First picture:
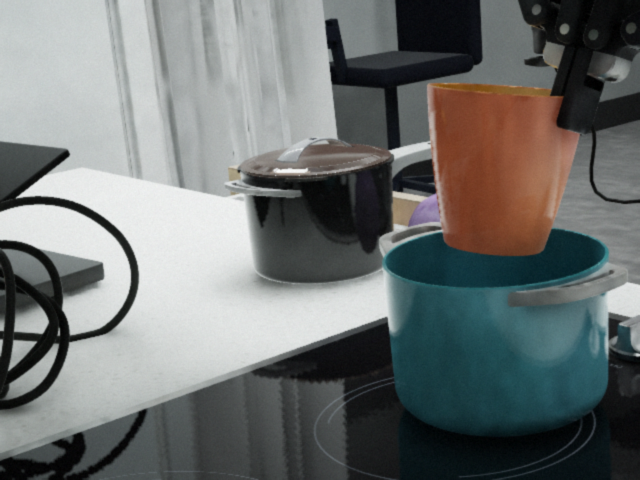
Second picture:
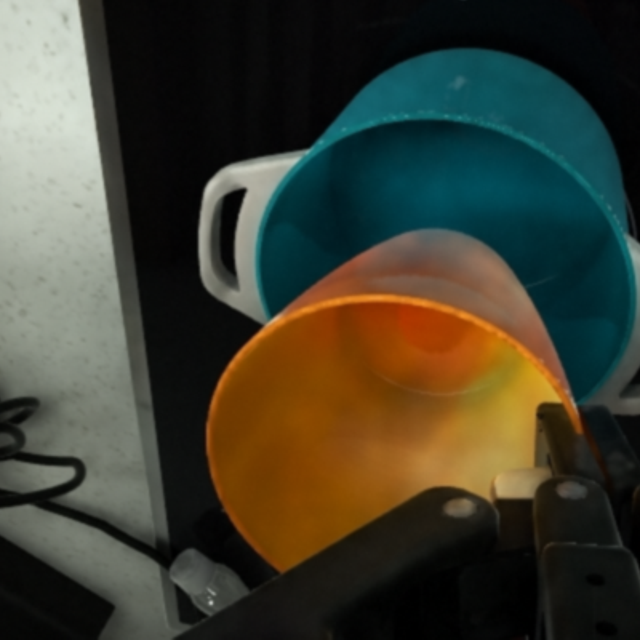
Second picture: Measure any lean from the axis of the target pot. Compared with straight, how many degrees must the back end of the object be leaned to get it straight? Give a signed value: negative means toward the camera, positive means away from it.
+8.9°
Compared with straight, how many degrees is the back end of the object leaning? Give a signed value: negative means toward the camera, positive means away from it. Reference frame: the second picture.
-8.9°
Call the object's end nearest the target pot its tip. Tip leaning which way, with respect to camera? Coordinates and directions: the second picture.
Away from the camera.
